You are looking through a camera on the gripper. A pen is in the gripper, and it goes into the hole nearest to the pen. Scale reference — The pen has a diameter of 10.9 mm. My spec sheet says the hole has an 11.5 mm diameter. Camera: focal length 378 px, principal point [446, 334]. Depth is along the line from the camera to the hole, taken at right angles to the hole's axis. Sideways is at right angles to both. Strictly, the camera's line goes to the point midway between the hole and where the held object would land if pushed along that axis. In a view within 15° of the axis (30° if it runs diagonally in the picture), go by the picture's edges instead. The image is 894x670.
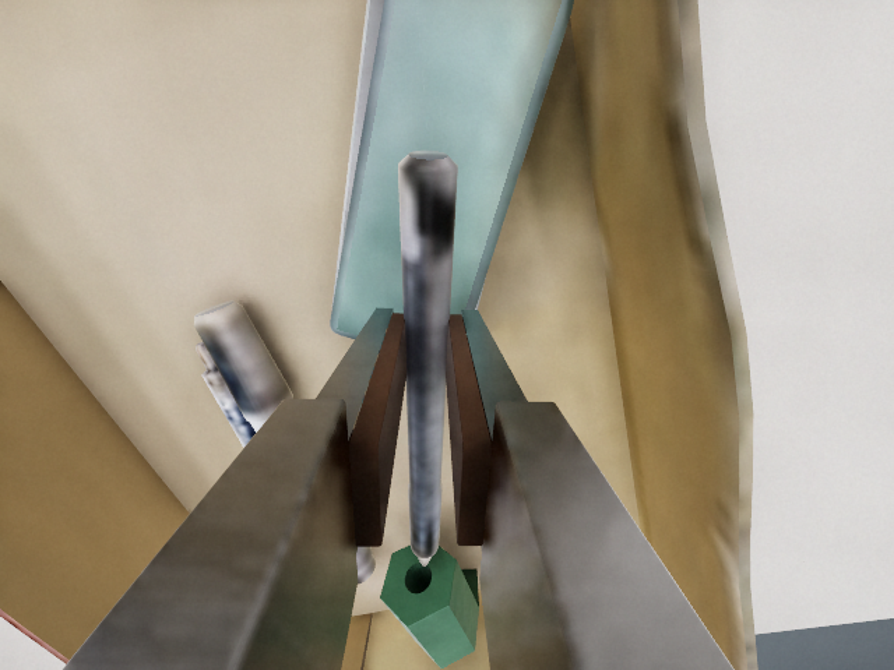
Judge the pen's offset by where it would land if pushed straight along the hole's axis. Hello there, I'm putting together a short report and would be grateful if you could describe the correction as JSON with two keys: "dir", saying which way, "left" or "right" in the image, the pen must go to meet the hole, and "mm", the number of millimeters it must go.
{"dir": "left", "mm": 5}
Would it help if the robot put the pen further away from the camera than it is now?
No
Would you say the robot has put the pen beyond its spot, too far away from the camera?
Yes
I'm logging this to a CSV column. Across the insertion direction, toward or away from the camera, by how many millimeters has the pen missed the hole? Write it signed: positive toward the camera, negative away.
-2
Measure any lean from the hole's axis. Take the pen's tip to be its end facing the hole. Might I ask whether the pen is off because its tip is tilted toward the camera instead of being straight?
No
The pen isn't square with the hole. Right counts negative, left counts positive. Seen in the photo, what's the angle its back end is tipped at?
-11°
